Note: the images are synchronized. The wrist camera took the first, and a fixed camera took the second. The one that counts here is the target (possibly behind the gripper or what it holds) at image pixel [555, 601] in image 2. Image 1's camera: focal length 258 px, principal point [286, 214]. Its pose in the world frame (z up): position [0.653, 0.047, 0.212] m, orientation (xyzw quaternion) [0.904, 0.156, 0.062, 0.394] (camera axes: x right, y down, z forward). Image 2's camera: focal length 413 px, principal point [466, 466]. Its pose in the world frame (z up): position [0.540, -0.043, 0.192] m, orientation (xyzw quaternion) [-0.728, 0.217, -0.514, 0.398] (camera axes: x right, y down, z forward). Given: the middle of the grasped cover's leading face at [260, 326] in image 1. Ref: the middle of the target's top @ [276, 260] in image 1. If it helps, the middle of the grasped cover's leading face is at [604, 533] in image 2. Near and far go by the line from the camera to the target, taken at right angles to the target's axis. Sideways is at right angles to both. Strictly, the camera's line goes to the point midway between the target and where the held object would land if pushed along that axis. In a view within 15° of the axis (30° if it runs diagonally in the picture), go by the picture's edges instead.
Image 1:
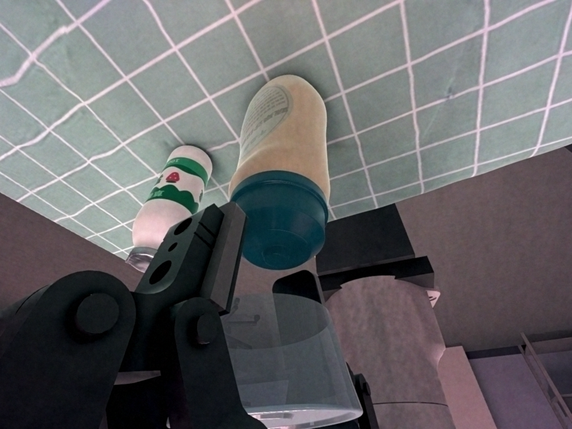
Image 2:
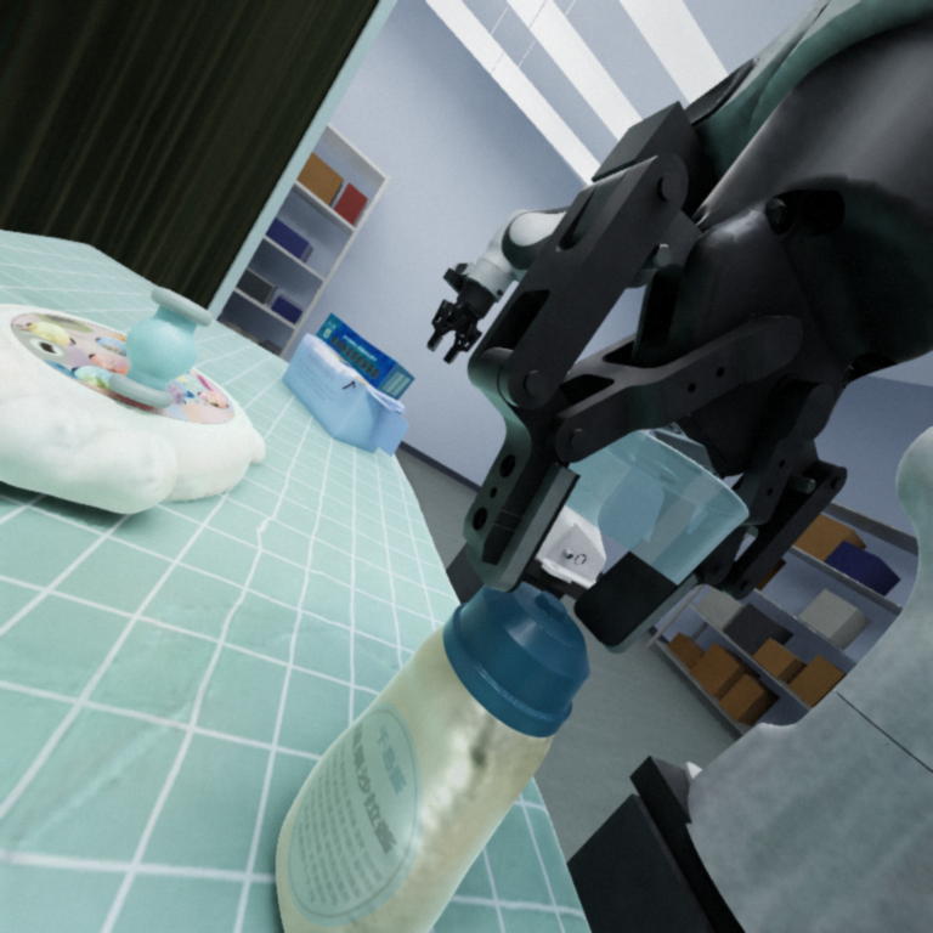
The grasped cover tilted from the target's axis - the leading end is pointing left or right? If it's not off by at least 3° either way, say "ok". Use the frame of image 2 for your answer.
ok
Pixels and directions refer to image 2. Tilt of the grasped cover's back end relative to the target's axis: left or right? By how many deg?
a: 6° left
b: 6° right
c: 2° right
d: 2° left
d
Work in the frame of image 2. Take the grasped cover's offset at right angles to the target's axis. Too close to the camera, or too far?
Too close.
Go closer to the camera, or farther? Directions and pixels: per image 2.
Farther.
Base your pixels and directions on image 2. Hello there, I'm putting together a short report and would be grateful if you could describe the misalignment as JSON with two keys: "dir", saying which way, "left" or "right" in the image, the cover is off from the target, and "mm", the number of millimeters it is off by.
{"dir": "left", "mm": 1}
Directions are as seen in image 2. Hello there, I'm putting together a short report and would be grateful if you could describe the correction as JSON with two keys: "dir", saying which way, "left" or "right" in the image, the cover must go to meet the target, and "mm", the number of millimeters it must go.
{"dir": "right", "mm": 1}
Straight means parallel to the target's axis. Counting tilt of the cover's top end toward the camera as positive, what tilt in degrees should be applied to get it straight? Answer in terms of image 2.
5°
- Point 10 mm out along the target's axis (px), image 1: [275, 282]
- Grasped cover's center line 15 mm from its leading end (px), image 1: [261, 377]
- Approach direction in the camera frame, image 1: [0.01, -0.73, 0.68]
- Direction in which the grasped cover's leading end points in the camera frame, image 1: [-0.08, -0.72, 0.69]
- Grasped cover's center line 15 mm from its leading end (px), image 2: [633, 493]
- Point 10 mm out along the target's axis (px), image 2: [574, 578]
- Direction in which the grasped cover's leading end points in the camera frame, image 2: [-0.58, 0.81, 0.06]
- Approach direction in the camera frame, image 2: [-0.58, 0.80, 0.16]
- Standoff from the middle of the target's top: 28 mm
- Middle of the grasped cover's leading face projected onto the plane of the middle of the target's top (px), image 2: [549, 601]
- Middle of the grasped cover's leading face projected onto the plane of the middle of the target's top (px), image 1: [265, 256]
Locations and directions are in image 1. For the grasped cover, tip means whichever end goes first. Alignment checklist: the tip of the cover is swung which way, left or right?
left
